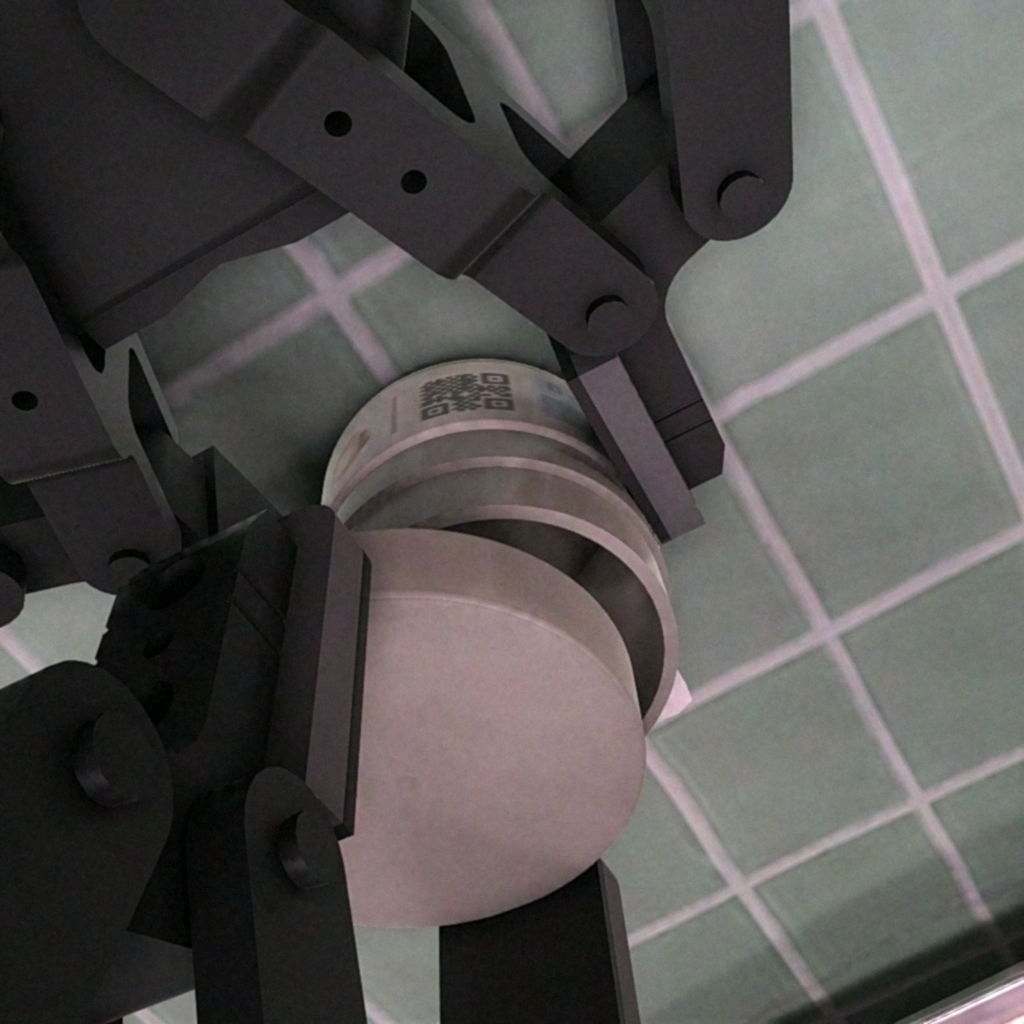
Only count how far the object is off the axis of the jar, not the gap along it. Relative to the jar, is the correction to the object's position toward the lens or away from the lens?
Away from the lens
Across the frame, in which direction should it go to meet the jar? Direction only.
right
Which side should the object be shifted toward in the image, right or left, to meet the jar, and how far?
Right, 10.9 mm
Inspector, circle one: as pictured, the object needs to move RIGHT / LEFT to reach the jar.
Right
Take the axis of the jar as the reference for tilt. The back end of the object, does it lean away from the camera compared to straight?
Yes
